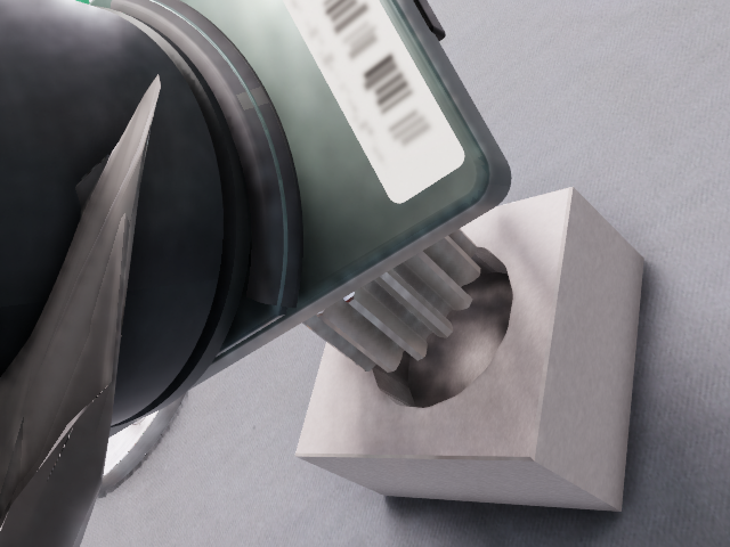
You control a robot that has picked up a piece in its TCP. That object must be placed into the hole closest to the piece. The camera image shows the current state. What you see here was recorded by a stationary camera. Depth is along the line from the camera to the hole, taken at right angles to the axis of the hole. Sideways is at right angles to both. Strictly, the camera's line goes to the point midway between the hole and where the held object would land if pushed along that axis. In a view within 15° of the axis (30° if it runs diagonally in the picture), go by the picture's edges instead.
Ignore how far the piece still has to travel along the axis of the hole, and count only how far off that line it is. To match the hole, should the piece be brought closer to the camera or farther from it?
Closer
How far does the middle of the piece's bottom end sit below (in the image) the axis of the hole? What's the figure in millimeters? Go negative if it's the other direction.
-1
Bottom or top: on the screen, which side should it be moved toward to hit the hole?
bottom
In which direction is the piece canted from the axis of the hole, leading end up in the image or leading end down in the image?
Down
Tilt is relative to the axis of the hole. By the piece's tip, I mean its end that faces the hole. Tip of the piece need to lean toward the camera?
No
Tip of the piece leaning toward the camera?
Yes
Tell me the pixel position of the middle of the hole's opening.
[436, 323]
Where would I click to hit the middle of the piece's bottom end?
[409, 299]
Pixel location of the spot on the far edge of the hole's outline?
[391, 292]
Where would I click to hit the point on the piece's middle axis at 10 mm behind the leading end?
[384, 276]
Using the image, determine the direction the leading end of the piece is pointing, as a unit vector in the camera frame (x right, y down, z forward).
[0.64, 0.56, 0.53]
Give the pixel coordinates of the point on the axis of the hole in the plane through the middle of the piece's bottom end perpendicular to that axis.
[423, 313]
